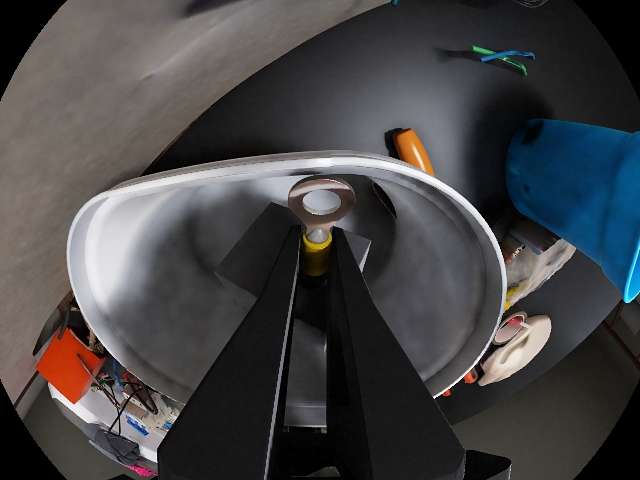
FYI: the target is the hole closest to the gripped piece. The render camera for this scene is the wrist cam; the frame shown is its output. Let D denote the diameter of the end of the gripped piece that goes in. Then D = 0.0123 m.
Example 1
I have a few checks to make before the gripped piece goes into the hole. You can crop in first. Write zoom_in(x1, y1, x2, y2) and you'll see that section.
zoom_in(240, 160, 410, 330)
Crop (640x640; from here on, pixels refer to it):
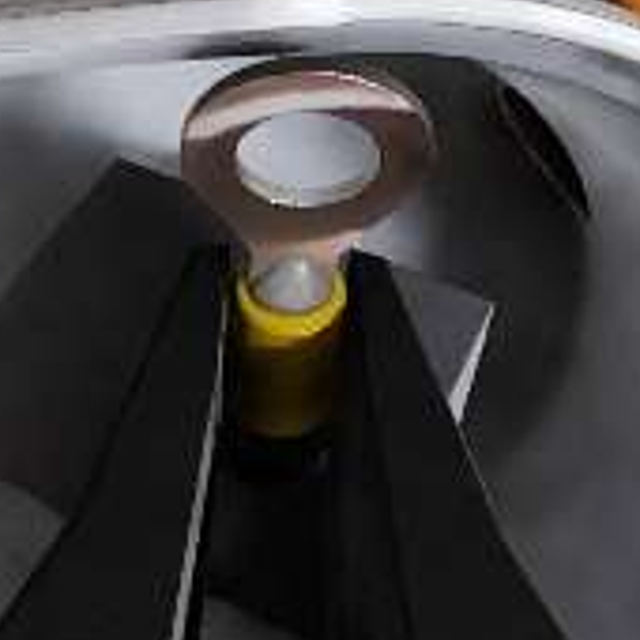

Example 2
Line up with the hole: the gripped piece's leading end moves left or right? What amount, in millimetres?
left, 2 mm

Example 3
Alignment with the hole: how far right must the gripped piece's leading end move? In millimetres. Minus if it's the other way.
-2

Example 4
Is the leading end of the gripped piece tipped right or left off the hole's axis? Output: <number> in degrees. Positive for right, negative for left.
-4

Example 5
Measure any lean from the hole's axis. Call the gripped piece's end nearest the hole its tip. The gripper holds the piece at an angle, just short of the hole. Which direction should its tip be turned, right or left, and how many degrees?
Right, 4 degrees

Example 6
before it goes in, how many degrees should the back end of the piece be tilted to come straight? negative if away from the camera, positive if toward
-6°

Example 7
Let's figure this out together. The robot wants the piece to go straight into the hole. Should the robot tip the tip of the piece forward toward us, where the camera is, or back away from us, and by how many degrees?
Forward toward us, 6 degrees.

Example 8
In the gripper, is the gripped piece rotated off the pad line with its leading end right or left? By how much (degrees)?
right, 1 degree

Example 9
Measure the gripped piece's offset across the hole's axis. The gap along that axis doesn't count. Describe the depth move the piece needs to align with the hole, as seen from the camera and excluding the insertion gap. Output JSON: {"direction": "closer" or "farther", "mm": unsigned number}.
{"direction": "farther", "mm": 2}

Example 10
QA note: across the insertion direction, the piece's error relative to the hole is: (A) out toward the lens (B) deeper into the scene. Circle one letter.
A
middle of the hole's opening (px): (264,424)
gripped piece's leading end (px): (278,382)
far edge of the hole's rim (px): (260,368)
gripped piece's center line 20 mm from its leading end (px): (291,279)
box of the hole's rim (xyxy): [198, 368, 330, 484]
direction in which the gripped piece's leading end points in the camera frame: [-0.08, 0.50, 0.86]
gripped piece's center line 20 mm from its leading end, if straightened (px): (272,259)
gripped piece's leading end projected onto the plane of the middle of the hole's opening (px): (280,438)
